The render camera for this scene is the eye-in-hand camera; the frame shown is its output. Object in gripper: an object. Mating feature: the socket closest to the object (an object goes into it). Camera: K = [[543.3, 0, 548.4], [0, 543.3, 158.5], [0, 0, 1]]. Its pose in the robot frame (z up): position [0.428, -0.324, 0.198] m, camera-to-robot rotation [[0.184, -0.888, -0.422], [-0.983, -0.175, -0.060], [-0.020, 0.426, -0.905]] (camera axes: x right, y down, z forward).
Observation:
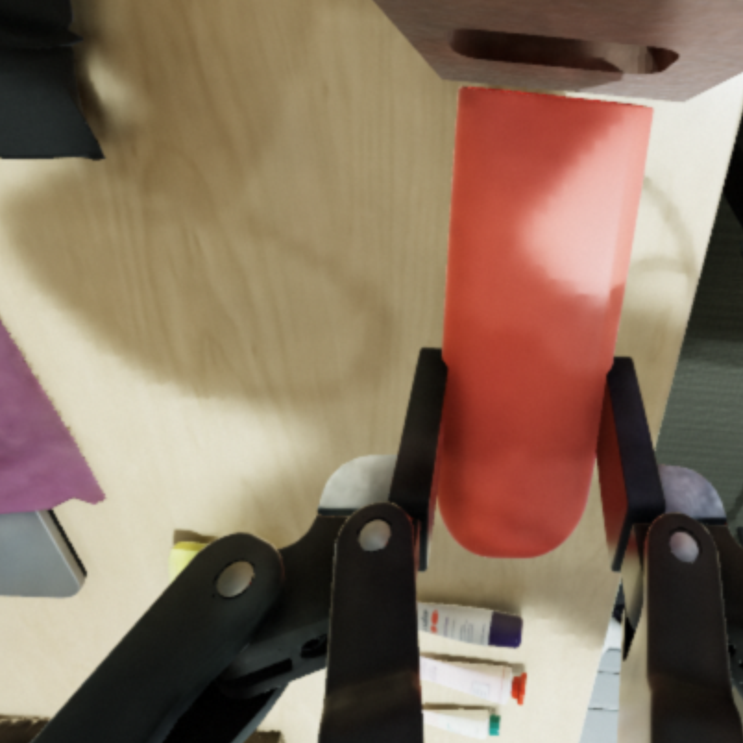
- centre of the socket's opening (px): [560, 54]
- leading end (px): [555, 95]
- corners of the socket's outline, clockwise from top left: [437, 25], [689, 50], [657, 76], [456, 57]
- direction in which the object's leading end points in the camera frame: [0.11, -0.98, -0.16]
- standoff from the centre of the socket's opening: 8.1 mm
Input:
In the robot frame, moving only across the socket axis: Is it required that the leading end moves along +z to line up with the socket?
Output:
yes
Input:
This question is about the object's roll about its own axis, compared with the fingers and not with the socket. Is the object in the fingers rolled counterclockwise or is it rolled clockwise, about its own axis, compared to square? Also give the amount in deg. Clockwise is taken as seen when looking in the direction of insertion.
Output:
0°
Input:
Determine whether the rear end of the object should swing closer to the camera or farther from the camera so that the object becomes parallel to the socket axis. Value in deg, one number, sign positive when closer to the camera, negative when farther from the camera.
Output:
+12
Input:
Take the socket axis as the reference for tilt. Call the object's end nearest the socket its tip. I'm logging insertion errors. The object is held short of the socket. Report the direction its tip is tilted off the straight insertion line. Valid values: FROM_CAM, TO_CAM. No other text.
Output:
TO_CAM
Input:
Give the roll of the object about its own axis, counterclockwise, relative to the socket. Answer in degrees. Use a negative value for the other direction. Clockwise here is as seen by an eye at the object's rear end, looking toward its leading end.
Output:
-4
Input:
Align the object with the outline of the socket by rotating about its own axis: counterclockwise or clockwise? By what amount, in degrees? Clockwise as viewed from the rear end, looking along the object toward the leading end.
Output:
counterclockwise, 4°
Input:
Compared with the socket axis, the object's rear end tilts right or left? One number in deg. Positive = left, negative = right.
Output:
+1
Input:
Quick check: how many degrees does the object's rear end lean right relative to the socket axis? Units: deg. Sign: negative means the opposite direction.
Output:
-1
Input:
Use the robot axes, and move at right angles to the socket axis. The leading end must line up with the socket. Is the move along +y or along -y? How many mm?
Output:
+y, 0.1 mm
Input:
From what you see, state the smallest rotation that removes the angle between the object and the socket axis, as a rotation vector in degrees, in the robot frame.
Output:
[-1, 12, 1]
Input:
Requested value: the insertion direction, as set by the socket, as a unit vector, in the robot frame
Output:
[0.88, 0.08, -0.47]
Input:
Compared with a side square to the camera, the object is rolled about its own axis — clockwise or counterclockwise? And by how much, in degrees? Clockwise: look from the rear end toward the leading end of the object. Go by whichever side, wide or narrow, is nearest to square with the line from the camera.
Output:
clockwise, 6°
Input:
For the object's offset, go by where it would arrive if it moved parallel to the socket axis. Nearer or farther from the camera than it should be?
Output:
farther
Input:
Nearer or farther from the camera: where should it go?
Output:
nearer
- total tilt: 12°
